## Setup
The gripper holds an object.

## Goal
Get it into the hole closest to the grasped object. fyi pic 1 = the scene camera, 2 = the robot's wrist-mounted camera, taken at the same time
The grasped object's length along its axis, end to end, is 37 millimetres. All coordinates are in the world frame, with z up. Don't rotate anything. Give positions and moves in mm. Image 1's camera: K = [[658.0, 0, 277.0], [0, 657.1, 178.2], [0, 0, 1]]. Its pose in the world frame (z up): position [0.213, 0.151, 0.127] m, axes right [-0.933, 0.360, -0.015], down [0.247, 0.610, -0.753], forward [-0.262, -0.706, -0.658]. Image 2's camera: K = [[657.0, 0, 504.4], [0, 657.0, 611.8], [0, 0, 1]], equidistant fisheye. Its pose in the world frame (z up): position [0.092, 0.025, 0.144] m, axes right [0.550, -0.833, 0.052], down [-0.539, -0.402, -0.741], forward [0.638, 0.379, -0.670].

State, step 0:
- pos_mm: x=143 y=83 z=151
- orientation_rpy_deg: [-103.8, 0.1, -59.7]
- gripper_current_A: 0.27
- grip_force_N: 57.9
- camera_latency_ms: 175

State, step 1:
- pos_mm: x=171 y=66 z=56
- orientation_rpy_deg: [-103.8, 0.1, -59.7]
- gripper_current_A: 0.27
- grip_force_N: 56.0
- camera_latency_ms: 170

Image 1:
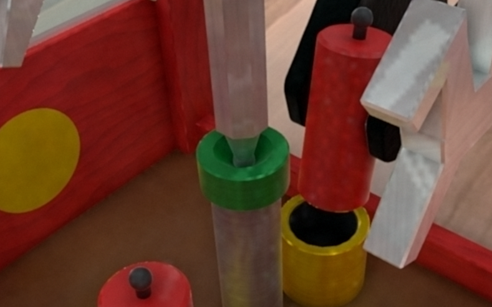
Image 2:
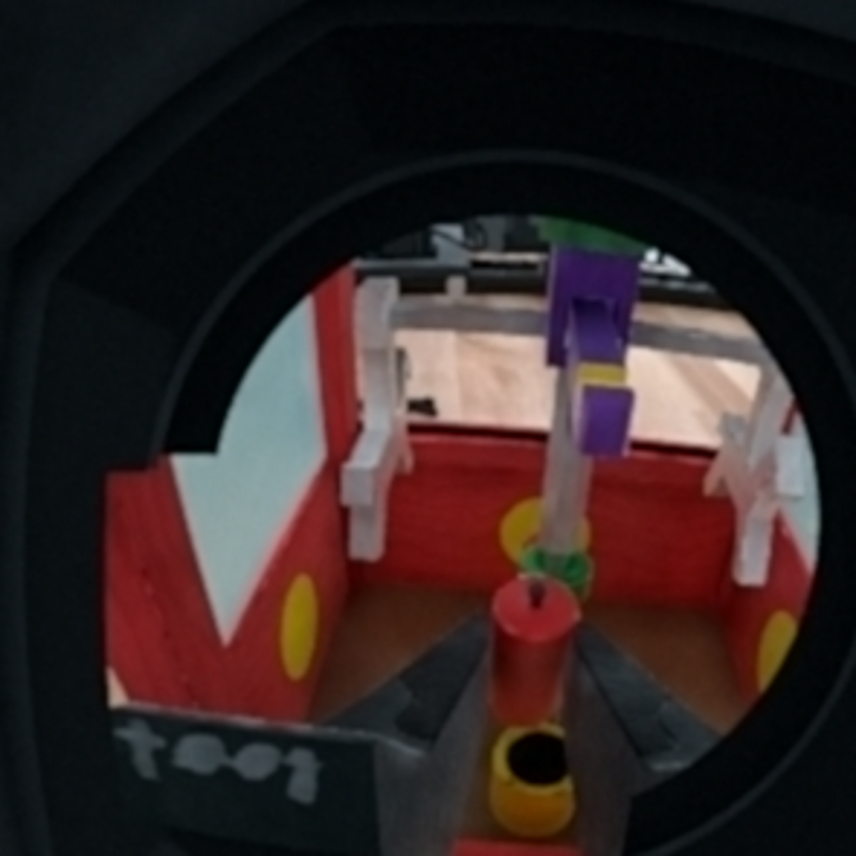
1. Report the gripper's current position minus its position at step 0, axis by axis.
x=28 y=-17 z=-95
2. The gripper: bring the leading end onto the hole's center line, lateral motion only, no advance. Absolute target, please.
x=170 y=60 z=56
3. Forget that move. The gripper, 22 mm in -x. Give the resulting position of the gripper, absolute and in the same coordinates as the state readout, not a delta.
x=149 y=66 z=56
